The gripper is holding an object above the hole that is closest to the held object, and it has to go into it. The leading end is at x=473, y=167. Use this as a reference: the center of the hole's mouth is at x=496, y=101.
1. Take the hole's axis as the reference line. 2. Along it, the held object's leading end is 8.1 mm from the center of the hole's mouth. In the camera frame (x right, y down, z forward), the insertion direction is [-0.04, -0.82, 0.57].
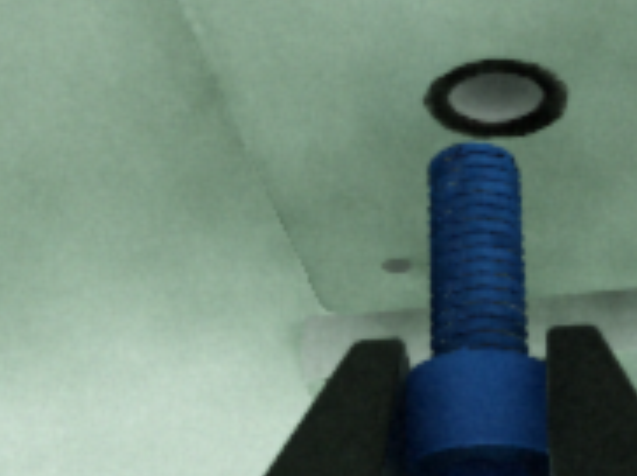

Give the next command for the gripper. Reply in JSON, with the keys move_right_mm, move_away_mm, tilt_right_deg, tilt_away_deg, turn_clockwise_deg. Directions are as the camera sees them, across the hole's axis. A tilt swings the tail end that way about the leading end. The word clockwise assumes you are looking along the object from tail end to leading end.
{"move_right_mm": 2.3, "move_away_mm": 1.8, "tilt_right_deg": 0, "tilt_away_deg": 0, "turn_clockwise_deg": 0}
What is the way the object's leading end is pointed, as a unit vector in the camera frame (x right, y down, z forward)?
[-0.03, -0.82, 0.57]
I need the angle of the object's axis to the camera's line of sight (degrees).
58
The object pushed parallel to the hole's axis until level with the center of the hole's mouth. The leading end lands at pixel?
x=470, y=91
